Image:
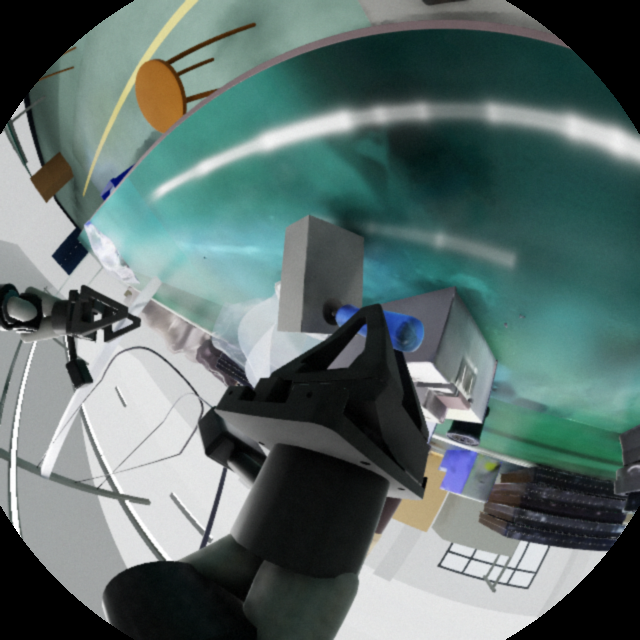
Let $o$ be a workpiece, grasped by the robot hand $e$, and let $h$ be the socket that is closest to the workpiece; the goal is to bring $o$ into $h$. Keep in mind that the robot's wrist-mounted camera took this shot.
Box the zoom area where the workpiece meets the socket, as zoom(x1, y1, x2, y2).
zoom(300, 270, 400, 370)
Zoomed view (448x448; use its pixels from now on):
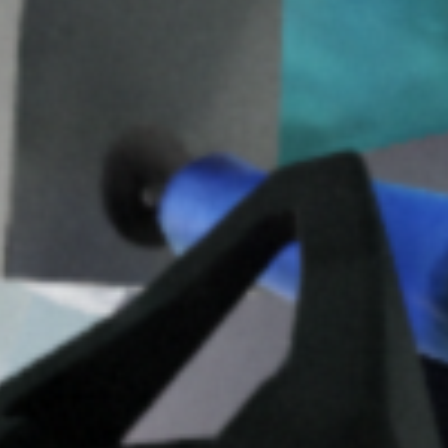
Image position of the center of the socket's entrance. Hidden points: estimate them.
[150, 185]
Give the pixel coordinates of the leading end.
[150, 194]
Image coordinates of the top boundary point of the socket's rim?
[147, 121]
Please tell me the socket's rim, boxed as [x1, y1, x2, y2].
[101, 121, 195, 248]
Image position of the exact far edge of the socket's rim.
[196, 183]
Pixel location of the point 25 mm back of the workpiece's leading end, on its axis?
[230, 216]
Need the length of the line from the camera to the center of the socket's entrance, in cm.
21.6 cm
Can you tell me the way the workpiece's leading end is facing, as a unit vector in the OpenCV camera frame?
[-0.49, -0.17, 0.86]
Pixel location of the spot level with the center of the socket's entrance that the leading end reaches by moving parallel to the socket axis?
[141, 194]
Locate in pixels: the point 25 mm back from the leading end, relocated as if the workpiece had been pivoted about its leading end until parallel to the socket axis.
[248, 190]
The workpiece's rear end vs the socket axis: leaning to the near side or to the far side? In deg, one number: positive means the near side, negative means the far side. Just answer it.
10
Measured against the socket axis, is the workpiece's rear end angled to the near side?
yes
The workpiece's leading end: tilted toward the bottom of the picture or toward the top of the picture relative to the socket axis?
up
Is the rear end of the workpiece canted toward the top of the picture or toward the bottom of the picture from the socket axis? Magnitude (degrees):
10° down
